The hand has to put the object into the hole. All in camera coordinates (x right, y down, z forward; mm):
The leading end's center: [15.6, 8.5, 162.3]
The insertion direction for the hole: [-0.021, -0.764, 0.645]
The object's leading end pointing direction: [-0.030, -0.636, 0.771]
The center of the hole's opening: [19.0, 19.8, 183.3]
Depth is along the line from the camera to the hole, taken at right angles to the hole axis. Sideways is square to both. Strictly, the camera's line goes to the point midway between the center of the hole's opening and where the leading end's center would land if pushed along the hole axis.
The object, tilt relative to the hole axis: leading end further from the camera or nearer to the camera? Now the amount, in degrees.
Further, 10°

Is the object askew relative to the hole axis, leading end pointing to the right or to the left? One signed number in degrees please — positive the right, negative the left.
-2

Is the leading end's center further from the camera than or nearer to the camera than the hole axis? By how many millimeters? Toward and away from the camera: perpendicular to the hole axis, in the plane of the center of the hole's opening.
Nearer, 23.6 mm
